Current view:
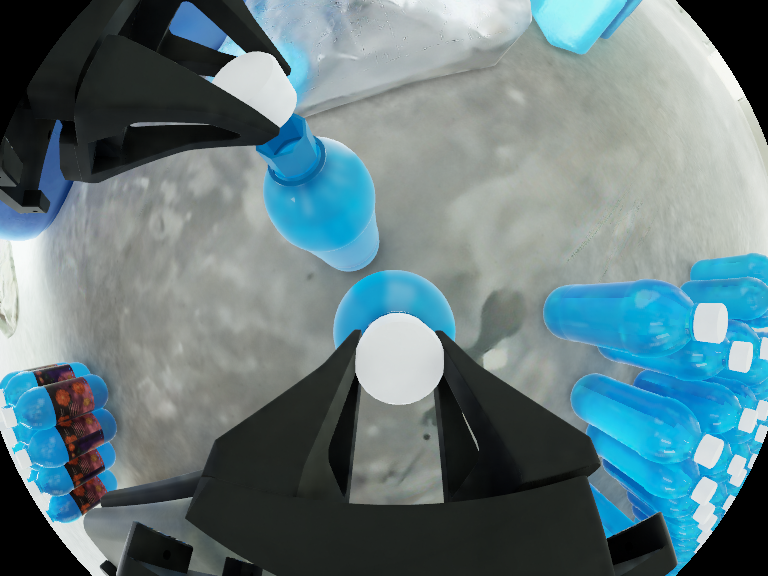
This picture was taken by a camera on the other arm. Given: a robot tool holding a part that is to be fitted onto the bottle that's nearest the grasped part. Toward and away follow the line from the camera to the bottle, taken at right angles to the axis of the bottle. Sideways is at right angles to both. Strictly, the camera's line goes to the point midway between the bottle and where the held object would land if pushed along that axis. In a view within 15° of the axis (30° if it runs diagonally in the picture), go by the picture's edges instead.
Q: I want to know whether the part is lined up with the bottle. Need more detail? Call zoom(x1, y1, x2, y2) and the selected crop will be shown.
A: zoom(200, 50, 330, 180)
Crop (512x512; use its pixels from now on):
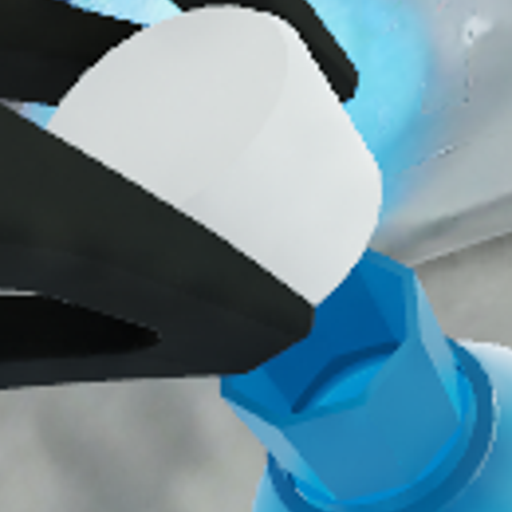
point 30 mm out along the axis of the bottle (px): [213, 168]
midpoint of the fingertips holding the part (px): [306, 219]
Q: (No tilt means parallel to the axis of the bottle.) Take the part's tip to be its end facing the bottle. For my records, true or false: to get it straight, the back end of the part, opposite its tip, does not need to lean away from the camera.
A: False
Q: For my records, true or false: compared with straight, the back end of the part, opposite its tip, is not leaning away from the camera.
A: True
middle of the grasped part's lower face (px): [254, 228]
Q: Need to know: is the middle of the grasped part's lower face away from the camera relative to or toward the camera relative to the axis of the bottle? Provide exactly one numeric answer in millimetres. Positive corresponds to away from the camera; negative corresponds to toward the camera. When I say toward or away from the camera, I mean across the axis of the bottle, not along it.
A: 13.6
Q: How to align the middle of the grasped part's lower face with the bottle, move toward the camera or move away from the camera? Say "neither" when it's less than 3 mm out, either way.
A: toward
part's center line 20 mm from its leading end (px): [172, 134]
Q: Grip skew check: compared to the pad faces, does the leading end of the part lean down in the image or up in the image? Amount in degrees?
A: 0°
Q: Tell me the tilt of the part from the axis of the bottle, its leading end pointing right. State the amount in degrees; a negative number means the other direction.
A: 5
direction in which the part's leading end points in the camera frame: [0.06, -0.05, 1.00]
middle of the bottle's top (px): [316, 330]
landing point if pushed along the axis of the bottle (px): [273, 259]
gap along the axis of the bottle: 6.5 mm
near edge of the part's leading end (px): [307, 312]
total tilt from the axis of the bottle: 6°
